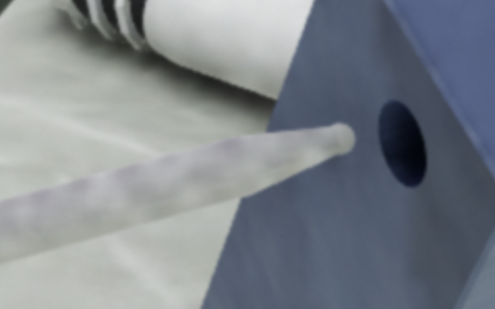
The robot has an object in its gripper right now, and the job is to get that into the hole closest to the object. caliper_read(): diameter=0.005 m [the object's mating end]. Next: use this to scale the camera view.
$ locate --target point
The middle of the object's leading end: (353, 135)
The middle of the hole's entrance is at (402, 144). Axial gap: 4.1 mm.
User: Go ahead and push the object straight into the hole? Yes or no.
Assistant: No. Tilt the object's rear end 5° to the near side, pivoting on its leading end. Shift the object 2 mm toward the bottom of the picture. Then push it straight in.
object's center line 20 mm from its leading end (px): (133, 196)
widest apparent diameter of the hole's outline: 91 px
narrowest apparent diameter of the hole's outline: 43 px
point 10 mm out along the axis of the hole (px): (299, 173)
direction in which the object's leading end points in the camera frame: [0.90, -0.25, 0.35]
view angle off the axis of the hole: 62°
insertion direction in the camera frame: [0.87, -0.25, 0.43]
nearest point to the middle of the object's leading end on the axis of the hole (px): (360, 156)
